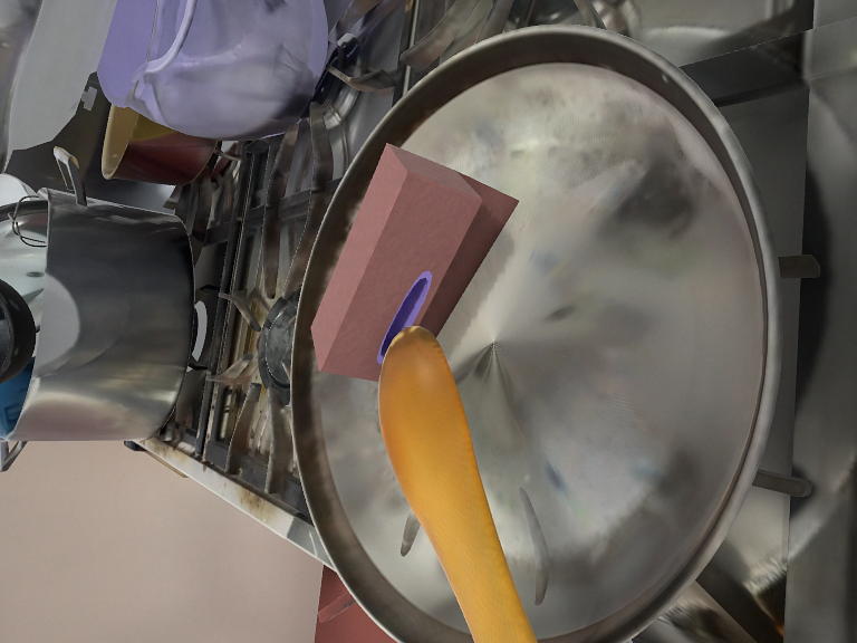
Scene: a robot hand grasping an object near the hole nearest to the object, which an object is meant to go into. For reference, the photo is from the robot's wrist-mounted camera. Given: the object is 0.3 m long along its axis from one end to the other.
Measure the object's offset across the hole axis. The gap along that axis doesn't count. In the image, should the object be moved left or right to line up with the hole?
Right
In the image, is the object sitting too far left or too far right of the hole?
Left
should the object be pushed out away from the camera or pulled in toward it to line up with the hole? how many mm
pushed out away from the camera, 4.3 mm
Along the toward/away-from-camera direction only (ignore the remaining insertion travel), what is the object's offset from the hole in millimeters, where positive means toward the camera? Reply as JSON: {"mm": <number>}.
{"mm": 4.3}
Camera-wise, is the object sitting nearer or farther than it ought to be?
nearer
